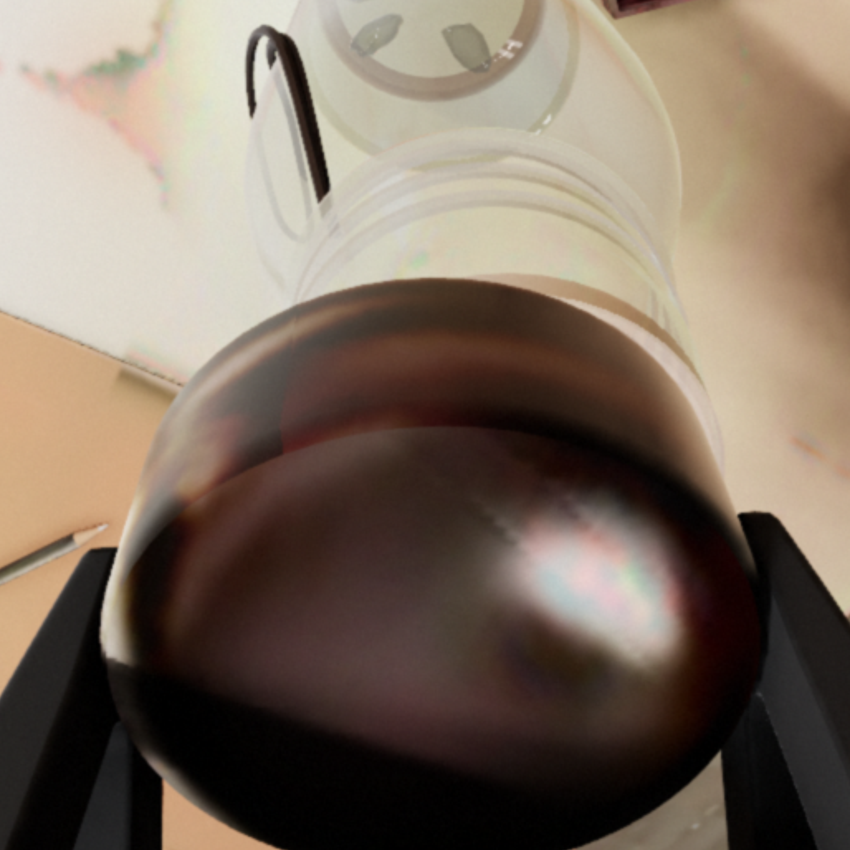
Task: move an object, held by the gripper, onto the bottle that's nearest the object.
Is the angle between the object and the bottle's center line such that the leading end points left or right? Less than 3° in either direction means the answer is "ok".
ok

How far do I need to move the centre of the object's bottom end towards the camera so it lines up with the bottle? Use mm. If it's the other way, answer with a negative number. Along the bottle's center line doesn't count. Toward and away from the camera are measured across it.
-4.1

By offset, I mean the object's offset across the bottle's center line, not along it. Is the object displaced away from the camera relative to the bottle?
No

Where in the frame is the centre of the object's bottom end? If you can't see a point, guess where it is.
(429, 536)

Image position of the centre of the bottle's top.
(504, 499)

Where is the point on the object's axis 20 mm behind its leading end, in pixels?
(434, 700)

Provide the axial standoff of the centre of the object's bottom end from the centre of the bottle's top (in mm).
9.7 mm

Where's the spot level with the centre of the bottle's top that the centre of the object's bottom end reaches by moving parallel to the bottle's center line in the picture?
(428, 472)

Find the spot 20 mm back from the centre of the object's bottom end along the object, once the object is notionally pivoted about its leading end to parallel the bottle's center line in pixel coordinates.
(431, 700)
